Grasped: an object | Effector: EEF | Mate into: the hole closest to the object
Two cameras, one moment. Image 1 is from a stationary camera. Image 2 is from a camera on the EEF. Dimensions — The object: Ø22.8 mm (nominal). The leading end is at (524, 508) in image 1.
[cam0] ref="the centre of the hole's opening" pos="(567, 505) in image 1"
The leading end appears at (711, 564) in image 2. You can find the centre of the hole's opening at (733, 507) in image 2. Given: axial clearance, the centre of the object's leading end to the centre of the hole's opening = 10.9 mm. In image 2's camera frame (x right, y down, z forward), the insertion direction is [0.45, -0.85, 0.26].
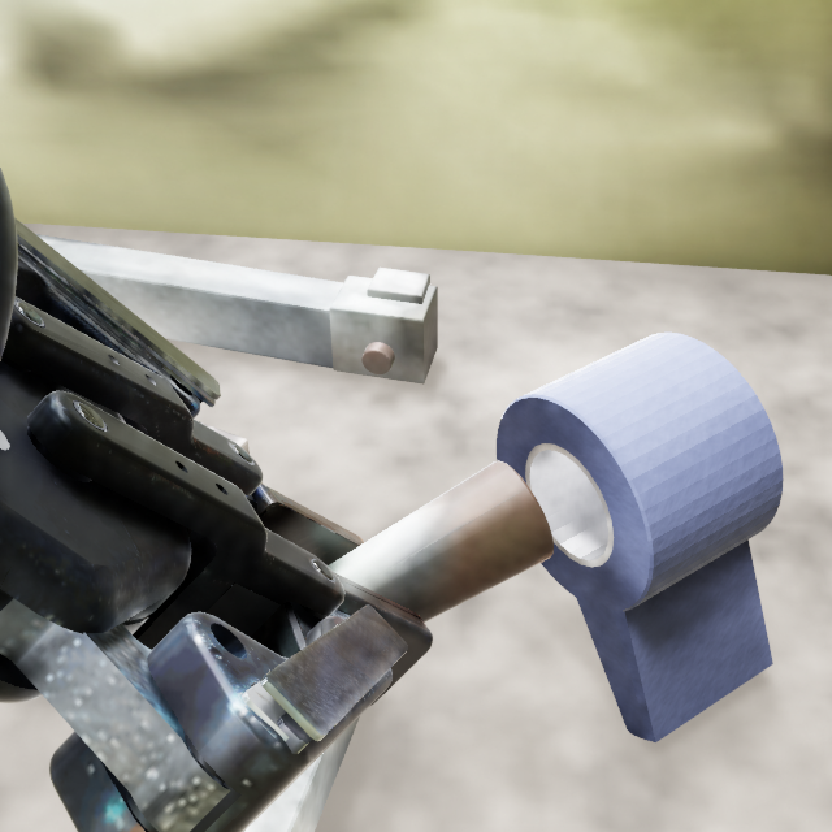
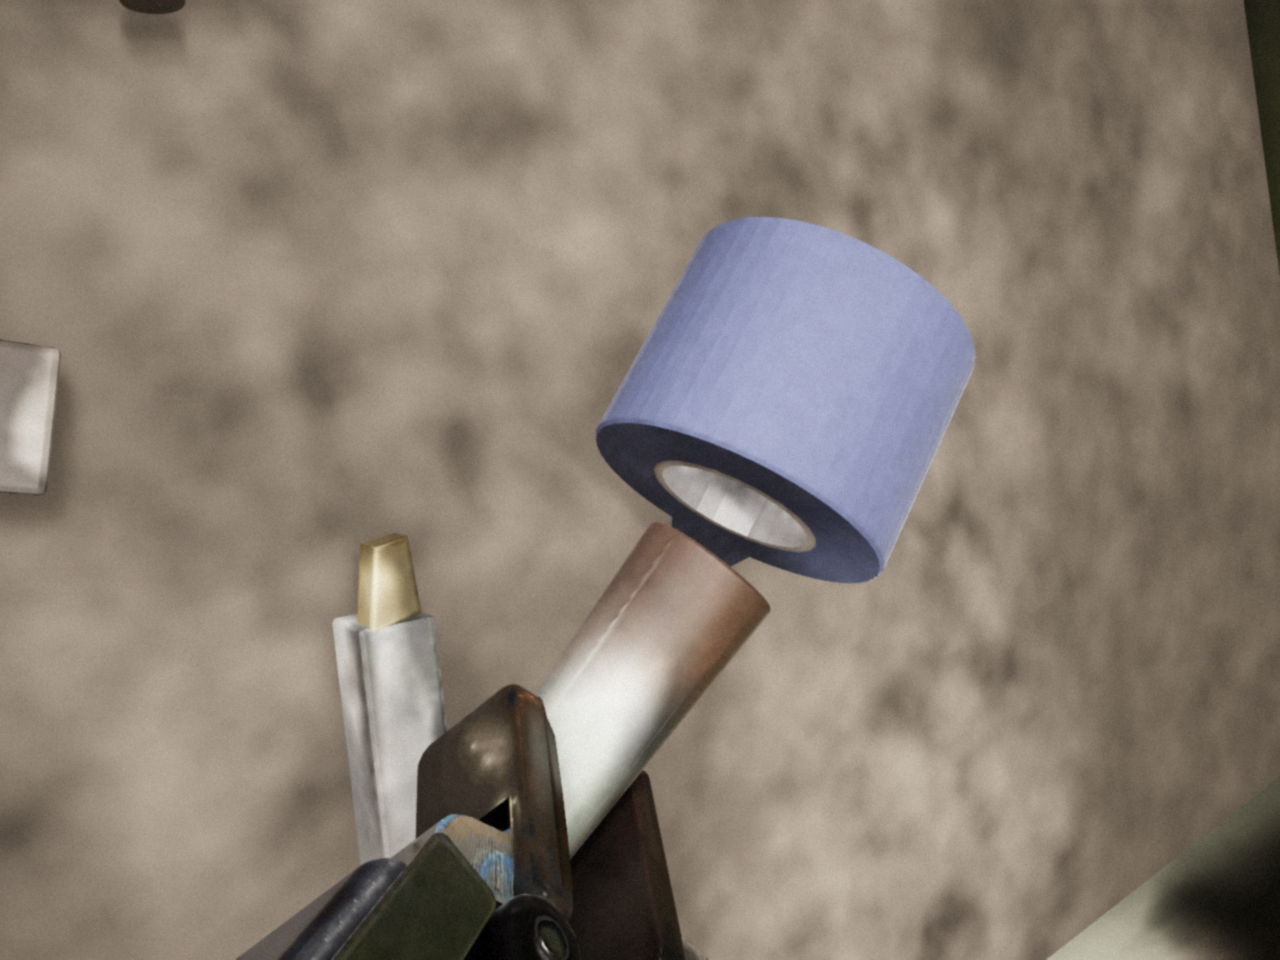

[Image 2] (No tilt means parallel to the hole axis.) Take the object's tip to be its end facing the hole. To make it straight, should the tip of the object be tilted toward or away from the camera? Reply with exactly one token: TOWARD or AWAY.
AWAY
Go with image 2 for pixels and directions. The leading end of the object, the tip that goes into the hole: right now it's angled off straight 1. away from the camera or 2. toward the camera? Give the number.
2
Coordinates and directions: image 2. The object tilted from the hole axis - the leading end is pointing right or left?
Right
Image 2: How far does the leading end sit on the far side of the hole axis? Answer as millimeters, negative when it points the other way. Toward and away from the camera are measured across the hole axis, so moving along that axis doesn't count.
-4.2
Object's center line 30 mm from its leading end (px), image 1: (400, 579)
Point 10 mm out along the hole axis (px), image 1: (531, 525)
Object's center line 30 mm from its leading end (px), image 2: (592, 724)
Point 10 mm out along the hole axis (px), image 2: (706, 562)
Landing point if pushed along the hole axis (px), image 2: (742, 503)
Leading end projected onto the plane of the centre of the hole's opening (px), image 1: (564, 487)
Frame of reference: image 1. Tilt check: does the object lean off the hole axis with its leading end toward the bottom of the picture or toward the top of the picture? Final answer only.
Up
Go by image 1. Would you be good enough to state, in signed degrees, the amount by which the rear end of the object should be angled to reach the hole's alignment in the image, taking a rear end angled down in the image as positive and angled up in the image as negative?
-2°
